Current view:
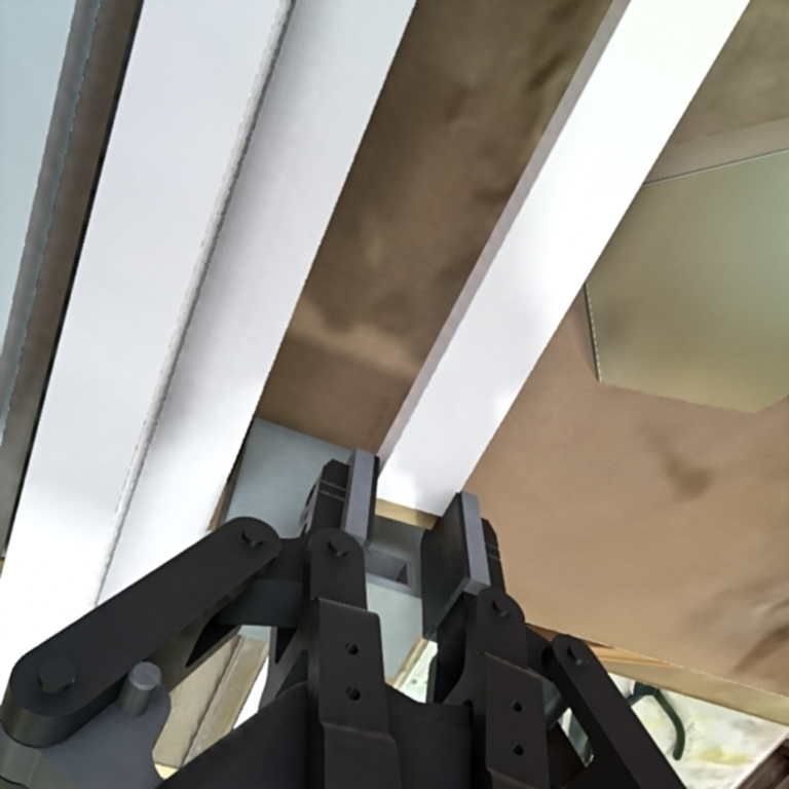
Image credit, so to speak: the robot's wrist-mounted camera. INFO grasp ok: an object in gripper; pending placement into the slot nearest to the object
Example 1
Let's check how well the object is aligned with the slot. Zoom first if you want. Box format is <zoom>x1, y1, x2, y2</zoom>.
<zoom>250, 280, 600, 630</zoom>
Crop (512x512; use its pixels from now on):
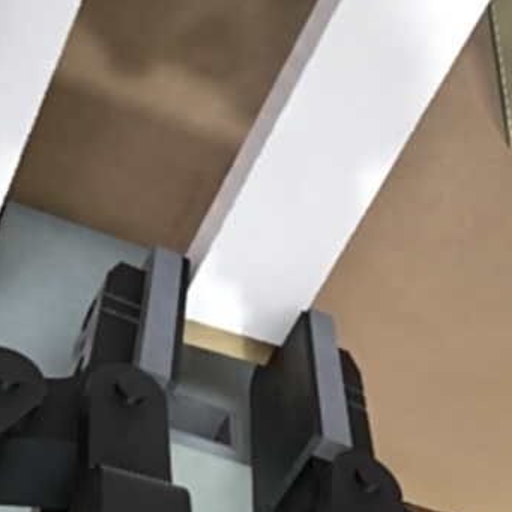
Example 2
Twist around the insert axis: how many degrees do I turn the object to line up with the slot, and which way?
6°, clockwise
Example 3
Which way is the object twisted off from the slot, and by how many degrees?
Counterclockwise, 6°
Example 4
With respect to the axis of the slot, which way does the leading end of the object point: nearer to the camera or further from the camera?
nearer
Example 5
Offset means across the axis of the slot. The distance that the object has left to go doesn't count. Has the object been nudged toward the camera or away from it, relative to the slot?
Away from it
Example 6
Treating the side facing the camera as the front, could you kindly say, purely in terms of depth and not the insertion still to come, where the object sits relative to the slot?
Behind it
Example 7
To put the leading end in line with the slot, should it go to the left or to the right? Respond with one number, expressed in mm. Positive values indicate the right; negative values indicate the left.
-0.3
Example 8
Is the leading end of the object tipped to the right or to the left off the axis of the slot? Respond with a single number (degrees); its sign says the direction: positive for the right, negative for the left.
-1
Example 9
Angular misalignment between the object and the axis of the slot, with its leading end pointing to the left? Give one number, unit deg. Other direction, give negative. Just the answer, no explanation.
1
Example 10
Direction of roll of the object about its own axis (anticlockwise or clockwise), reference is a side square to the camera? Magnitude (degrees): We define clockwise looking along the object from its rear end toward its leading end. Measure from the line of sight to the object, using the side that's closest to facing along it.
anticlockwise, 25 degrees
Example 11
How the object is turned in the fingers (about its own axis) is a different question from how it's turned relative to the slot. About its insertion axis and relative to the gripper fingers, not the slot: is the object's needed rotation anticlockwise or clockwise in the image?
clockwise
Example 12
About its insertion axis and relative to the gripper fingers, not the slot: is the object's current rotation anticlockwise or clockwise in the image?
anticlockwise
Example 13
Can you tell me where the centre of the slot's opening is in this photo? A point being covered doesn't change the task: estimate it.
x=174, y=411
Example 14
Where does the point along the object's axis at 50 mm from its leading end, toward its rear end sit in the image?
x=336, y=120
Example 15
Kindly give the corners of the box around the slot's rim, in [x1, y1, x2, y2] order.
[117, 377, 231, 447]
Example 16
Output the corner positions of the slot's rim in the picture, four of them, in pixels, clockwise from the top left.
x=119, y=377, x=229, y=412, x=231, y=447, x=117, y=411
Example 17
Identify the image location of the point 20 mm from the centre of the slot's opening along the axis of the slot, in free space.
x=216, y=333
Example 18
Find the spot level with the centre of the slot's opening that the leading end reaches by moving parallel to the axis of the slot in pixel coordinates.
x=178, y=408
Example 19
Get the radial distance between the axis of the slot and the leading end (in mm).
1.6 mm
